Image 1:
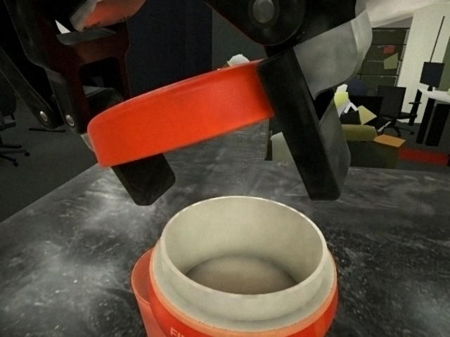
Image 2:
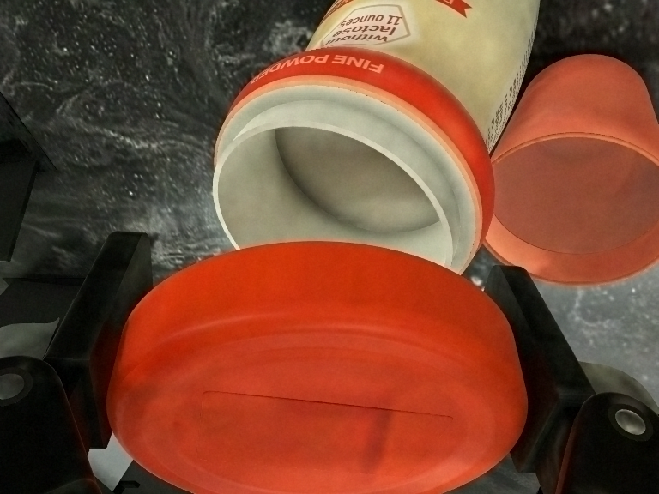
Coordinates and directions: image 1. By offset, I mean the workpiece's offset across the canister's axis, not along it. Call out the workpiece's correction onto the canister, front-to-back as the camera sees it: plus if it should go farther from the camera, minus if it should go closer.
-4 mm
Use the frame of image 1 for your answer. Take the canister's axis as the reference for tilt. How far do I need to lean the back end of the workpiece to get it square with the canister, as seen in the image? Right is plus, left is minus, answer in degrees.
19°
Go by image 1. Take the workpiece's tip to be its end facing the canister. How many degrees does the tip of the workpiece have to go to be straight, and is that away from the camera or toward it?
10°, away from the camera
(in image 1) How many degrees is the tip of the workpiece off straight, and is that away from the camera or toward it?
10°, toward the camera
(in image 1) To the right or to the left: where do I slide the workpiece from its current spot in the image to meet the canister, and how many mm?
To the right, 14 mm
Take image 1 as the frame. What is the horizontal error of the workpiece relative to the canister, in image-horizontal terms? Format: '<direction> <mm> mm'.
left 14 mm
